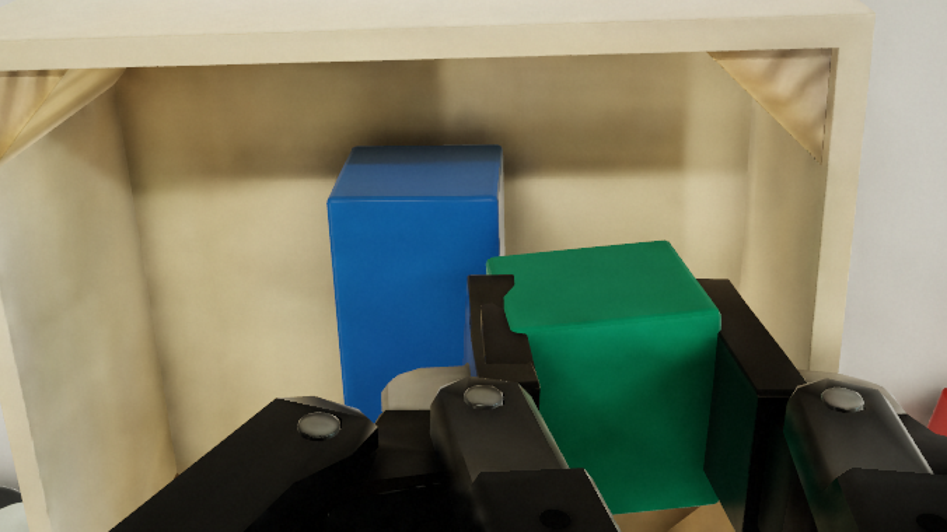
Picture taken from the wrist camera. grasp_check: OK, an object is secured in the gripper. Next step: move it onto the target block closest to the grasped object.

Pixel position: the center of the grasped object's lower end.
x=581, y=335
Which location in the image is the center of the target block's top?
x=419, y=355
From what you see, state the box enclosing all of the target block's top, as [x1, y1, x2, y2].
[322, 197, 506, 497]
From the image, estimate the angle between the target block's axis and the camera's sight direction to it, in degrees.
30 degrees
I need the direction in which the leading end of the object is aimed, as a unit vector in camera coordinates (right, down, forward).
[-0.04, -0.33, 0.94]
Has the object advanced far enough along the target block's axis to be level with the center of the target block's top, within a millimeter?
no
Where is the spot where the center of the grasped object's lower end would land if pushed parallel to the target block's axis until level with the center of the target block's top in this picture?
x=580, y=299
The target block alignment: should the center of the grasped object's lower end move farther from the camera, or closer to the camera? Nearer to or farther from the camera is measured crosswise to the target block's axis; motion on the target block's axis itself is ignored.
farther
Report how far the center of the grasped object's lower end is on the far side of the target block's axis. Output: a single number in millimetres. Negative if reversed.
-14.9
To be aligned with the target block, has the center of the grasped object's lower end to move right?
no
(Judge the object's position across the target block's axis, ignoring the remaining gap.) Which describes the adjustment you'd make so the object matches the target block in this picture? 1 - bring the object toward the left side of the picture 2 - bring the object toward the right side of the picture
1
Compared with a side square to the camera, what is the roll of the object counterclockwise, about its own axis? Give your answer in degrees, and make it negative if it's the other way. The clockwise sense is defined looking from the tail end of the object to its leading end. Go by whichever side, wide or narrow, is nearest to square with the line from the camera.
-18
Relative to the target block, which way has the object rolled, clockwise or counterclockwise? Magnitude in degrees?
counterclockwise, 2 degrees
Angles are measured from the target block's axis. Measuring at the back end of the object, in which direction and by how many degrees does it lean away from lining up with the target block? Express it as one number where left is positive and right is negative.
-9°
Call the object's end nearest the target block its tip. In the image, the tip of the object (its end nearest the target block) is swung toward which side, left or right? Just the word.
left
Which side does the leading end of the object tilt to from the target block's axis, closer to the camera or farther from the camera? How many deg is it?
farther, 4 degrees
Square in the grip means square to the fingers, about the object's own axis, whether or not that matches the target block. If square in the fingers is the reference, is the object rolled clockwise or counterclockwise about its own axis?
counterclockwise
